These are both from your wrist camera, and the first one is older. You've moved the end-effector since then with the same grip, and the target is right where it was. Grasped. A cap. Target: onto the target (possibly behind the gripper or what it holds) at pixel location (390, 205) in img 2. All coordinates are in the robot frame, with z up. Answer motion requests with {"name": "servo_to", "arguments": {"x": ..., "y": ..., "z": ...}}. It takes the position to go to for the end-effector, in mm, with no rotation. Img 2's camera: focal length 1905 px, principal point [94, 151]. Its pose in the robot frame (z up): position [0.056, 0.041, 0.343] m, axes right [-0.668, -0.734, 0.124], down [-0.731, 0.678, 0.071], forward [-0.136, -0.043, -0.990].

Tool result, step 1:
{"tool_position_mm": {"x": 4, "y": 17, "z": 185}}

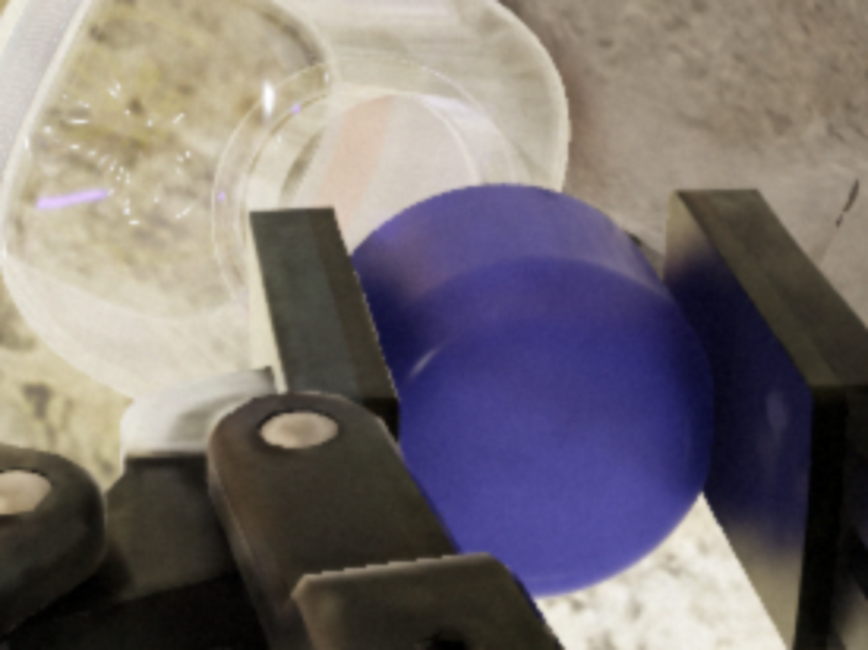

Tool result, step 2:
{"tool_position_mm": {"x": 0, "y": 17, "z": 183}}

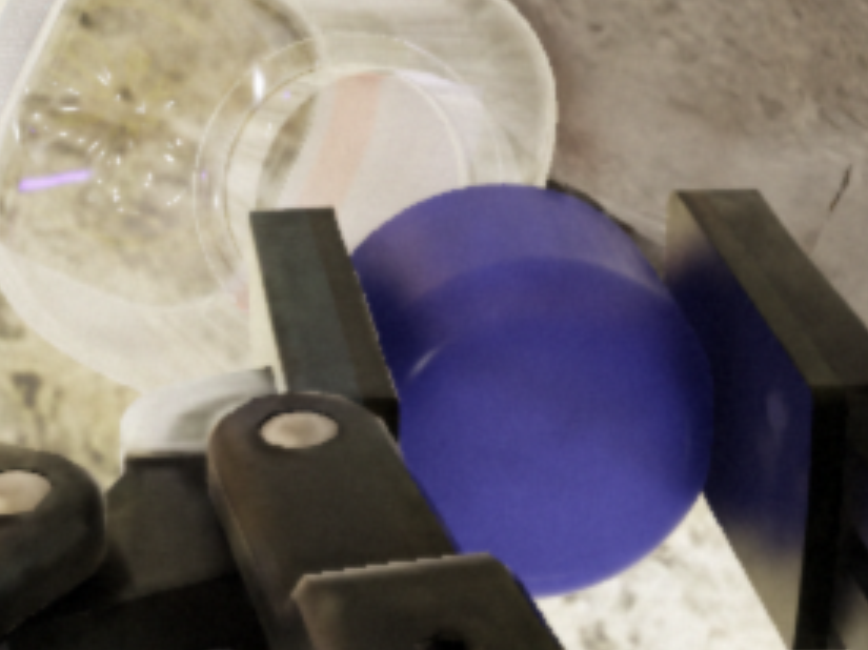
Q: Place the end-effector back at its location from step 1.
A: {"name": "servo_to", "arguments": {"x": 4, "y": 17, "z": 185}}
